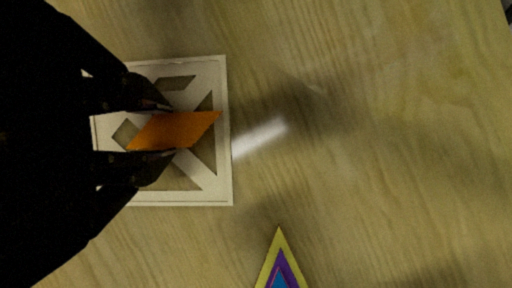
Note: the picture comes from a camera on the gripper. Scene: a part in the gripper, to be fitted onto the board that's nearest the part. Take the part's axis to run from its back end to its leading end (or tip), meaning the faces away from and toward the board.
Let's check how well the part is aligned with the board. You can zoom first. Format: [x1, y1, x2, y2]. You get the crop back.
[0, 0, 280, 280]
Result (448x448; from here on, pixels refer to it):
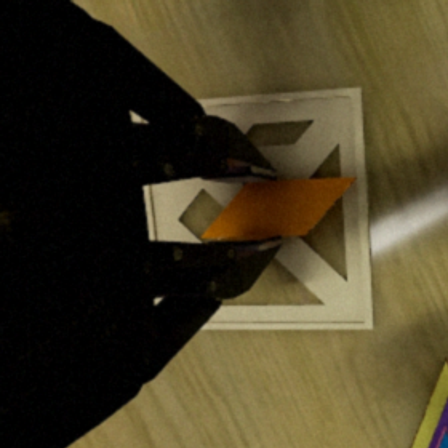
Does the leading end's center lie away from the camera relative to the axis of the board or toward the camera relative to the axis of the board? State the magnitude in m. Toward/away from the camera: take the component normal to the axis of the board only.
toward, 0.0162 m
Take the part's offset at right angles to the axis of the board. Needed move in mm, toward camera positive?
-16.2 mm
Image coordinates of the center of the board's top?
(254, 216)
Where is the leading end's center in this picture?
(278, 208)
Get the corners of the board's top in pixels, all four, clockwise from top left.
(142, 111), (353, 95), (365, 322), (166, 323)
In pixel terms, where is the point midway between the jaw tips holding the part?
(255, 209)
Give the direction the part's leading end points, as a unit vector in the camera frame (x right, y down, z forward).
[0.08, -0.10, 0.99]
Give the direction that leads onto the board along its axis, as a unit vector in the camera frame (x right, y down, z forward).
[0.08, -0.09, 0.99]
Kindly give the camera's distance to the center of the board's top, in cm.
18.8 cm
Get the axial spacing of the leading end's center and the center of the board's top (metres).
0.0030 m
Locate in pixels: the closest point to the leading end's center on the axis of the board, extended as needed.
(250, 216)
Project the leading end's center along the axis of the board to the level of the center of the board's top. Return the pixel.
(280, 208)
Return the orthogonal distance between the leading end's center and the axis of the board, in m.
0.0166 m
